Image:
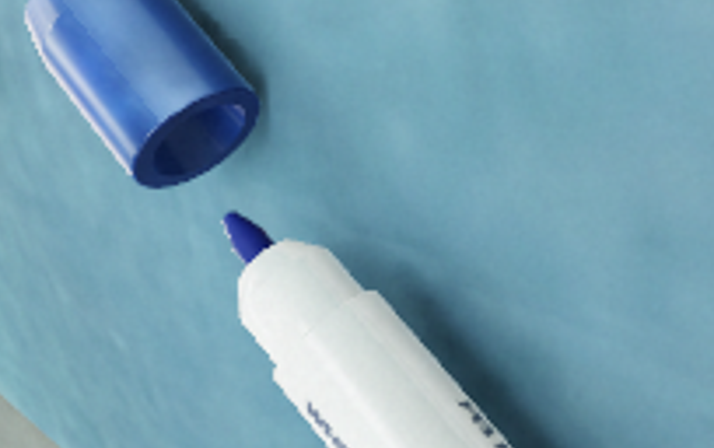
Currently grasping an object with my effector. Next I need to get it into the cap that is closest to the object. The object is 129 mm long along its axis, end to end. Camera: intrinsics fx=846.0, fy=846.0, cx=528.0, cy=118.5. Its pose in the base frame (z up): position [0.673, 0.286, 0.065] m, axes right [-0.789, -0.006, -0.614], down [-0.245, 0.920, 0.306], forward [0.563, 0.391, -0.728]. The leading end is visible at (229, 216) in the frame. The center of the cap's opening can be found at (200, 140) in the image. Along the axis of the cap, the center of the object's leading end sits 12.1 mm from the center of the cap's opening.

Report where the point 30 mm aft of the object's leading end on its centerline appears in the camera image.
(378, 396)
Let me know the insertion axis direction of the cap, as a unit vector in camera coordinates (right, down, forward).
[-0.67, -0.70, 0.25]
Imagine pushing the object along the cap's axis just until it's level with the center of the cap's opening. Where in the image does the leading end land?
(175, 149)
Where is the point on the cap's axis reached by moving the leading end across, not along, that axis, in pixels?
(253, 205)
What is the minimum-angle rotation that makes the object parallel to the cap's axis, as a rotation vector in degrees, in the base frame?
[1, 1, 0]
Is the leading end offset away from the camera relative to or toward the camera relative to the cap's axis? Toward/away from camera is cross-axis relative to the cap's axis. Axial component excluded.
Toward
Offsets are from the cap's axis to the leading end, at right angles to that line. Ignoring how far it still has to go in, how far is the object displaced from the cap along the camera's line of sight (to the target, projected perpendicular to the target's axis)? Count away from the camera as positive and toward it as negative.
-2.0 mm
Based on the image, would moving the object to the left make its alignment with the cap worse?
Yes
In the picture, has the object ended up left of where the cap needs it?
Yes
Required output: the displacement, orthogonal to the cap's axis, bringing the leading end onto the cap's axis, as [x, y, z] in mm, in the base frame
[0.1, 0.1, -3.7]
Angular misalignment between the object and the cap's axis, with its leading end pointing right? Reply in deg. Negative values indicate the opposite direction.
-1
